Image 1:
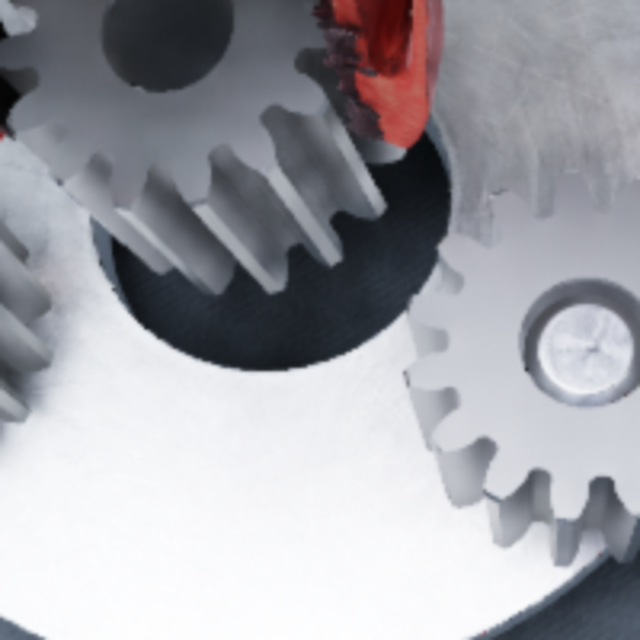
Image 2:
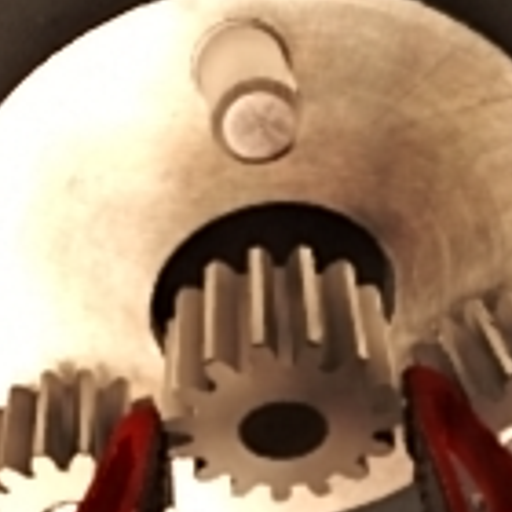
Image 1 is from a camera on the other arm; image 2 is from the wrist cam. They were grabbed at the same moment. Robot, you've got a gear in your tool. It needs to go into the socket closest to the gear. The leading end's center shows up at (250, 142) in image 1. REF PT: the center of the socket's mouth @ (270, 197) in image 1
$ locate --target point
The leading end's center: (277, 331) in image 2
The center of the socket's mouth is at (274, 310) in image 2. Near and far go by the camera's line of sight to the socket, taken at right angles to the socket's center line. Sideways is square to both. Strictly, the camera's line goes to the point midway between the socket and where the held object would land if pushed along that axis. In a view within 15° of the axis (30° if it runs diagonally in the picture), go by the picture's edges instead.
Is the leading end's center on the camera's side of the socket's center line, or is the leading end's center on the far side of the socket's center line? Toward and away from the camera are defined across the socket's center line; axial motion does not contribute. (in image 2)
camera's side
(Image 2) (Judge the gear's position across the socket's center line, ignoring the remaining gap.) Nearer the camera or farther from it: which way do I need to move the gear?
Farther from it.
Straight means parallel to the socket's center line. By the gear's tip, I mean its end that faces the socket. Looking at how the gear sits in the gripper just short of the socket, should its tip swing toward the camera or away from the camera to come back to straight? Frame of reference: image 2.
Its tip should swing 2.9° away from the camera.
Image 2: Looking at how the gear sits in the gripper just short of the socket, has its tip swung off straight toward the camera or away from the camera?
Its tip has swung 2.9° toward the camera.
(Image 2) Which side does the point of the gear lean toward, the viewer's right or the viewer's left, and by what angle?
The viewer's right, 6.8°
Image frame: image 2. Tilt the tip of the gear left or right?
Left
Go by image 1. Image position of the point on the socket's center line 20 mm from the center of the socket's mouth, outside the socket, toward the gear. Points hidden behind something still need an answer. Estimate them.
(234, 114)
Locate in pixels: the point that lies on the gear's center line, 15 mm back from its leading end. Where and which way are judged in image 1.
(205, 78)
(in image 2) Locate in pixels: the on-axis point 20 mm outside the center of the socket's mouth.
(290, 373)
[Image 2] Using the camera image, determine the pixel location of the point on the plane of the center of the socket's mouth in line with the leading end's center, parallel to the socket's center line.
(270, 301)
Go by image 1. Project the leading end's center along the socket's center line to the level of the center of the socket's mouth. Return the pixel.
(267, 181)
